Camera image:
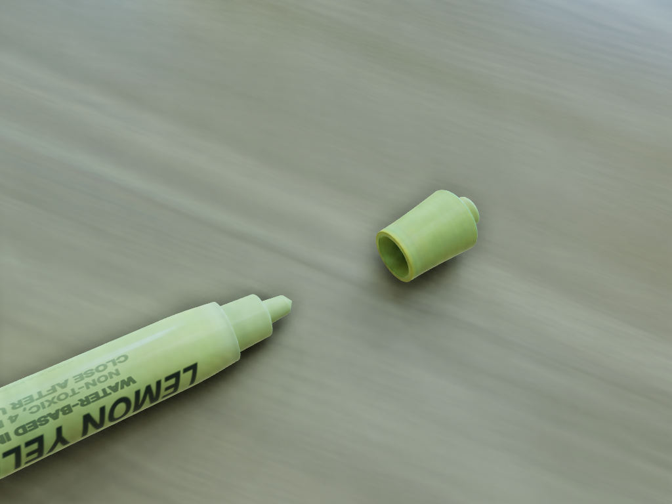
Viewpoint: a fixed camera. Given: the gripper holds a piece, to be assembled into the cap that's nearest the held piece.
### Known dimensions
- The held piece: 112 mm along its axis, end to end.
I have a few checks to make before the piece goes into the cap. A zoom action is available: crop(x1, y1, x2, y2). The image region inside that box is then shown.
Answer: crop(170, 150, 500, 480)
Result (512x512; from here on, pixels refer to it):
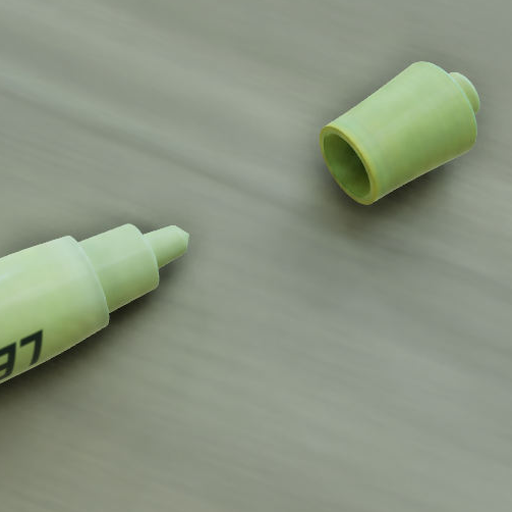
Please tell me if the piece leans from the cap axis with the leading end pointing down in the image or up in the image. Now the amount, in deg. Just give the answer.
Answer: 7 degrees down
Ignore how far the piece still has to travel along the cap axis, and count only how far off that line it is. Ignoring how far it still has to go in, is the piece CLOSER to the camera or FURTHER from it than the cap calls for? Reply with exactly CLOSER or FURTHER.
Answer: FURTHER
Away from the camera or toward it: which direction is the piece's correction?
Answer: Toward the camera.
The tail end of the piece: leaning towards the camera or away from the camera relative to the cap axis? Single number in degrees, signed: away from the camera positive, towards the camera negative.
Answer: -6
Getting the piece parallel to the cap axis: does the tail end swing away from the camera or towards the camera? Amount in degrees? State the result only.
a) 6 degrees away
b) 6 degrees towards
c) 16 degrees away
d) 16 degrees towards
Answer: a
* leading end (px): (189, 234)
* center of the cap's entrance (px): (346, 165)
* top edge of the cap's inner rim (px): (326, 134)
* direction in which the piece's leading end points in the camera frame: [0.84, -0.36, 0.42]
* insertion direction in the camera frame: [0.81, -0.48, 0.33]
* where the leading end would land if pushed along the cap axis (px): (321, 153)
